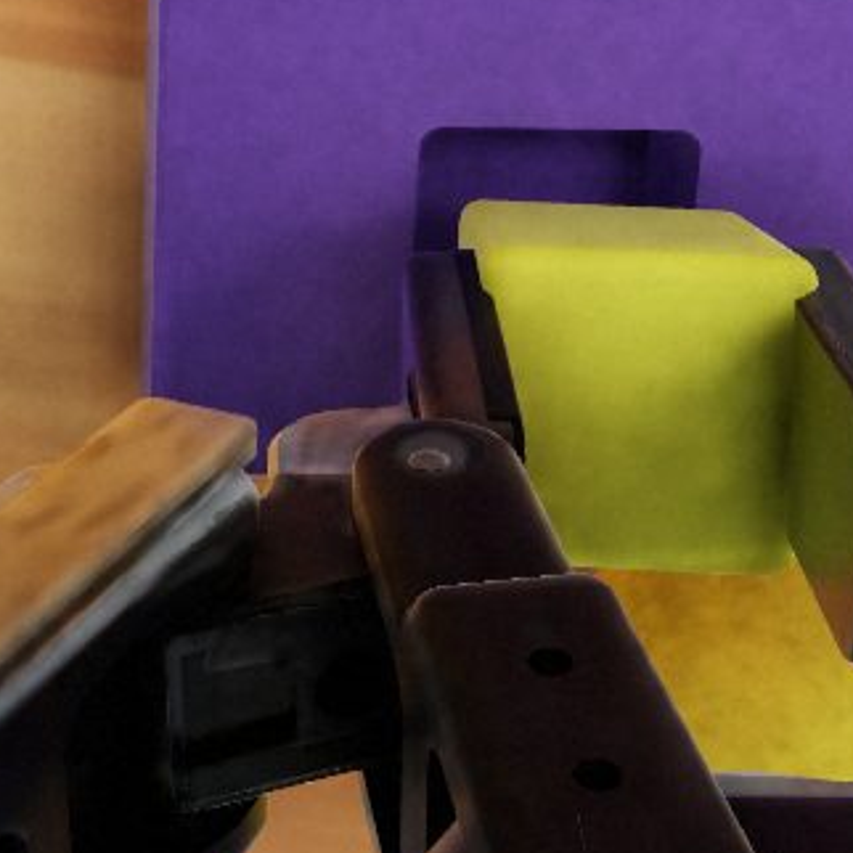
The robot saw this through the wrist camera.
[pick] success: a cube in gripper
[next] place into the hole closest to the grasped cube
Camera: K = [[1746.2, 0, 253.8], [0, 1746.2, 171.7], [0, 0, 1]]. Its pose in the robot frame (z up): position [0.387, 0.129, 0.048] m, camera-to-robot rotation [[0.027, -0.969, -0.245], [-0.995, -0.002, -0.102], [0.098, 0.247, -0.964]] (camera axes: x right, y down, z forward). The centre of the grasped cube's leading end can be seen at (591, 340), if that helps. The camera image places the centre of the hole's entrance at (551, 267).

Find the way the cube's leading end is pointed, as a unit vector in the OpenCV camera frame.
[0.03, -0.14, 0.99]
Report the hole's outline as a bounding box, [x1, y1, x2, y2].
[403, 126, 703, 400]
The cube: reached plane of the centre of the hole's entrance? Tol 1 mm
no
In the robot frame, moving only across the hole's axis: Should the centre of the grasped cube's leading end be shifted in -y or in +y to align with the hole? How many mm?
2.8 mm +y
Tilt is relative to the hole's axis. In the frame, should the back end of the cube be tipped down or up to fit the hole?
down
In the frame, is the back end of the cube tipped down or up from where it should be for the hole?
up
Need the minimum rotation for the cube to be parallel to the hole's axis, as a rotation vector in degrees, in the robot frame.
[8, -6, 0]
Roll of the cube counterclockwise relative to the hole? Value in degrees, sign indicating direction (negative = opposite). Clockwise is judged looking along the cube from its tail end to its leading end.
0
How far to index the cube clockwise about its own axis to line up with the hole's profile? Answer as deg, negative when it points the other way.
0
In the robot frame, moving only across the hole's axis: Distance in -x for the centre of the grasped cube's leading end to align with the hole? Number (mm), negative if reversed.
-5.9
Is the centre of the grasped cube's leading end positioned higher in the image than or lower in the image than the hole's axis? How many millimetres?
6.0 mm lower
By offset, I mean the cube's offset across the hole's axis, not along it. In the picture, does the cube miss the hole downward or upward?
It misses downward in the picture.
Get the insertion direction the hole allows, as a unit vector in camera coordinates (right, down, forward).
[-0.10, -0.25, 0.96]
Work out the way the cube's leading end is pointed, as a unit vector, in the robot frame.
[-0.11, -0.13, -0.98]
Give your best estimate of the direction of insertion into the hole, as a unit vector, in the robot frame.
[0.00, 0.00, -1.00]
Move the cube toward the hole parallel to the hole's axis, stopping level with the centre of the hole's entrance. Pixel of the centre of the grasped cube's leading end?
(573, 319)
